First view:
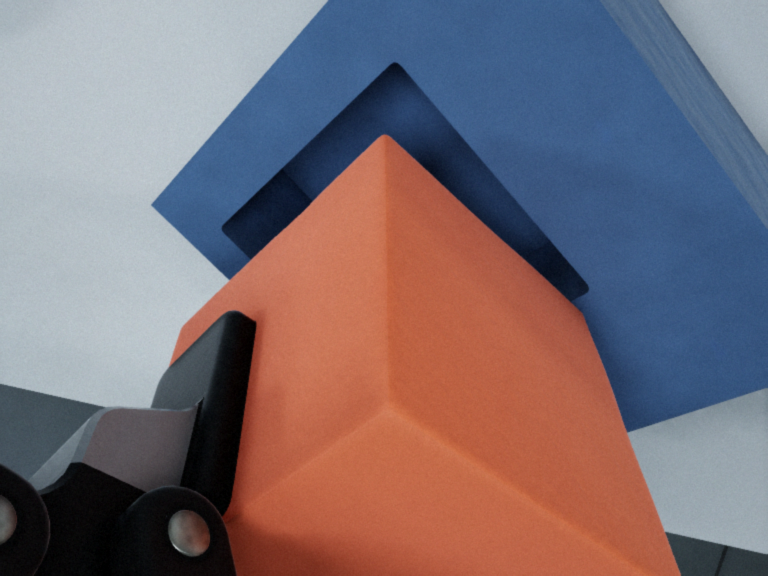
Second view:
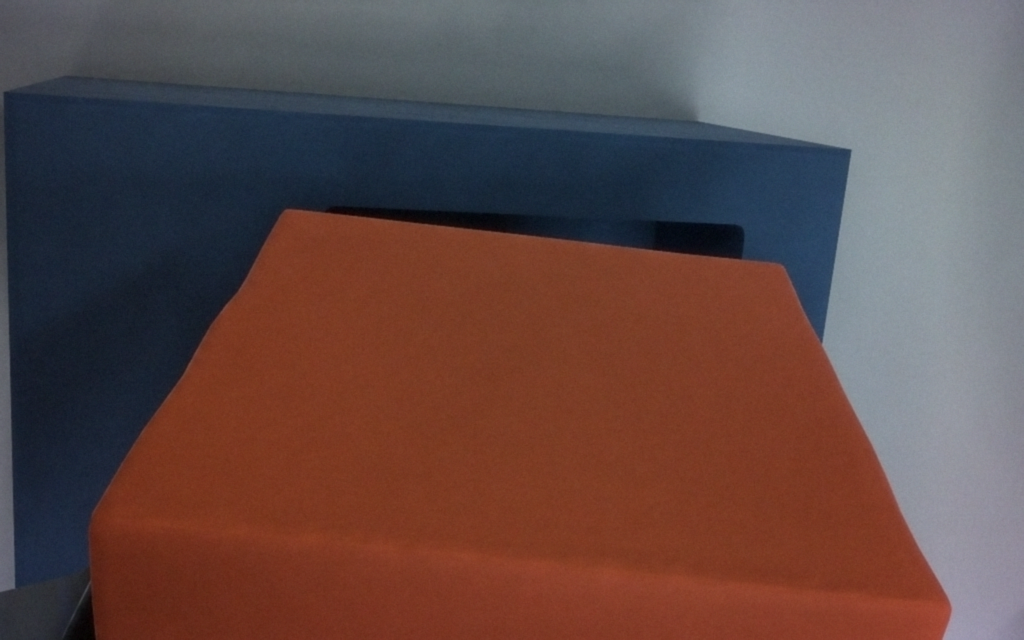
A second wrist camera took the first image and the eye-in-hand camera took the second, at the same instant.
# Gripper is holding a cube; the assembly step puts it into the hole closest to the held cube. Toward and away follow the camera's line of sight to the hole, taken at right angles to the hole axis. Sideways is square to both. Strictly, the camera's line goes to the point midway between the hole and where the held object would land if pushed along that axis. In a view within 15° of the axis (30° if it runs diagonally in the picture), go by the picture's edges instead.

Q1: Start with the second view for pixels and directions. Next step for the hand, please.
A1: Tilt the cube's back end 16° right and 12° up in the image, pivoting on its leading end. Move the cube 6 mm right and 3 mm down in the image. Then guide it straight in.
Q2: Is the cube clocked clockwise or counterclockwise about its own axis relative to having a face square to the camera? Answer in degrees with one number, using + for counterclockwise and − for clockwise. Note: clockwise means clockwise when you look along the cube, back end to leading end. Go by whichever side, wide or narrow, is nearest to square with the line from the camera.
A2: -3
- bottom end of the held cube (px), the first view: (382, 319)
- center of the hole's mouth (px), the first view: (390, 256)
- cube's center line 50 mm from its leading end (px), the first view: (386, 536)
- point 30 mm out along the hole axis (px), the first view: (339, 342)
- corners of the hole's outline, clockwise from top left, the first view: (219, 228), (395, 59), (592, 290), (386, 392)
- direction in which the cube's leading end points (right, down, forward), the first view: [-0.02, -0.62, 0.79]
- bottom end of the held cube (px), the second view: (507, 453)
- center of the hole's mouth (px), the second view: (526, 434)
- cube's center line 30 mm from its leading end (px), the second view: (498, 611)
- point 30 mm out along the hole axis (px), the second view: (592, 520)
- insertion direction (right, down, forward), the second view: [-0.25, -0.24, 0.94]
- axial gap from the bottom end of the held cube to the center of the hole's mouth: 14 mm
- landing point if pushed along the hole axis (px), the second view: (483, 418)
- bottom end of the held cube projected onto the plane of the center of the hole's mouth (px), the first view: (402, 282)
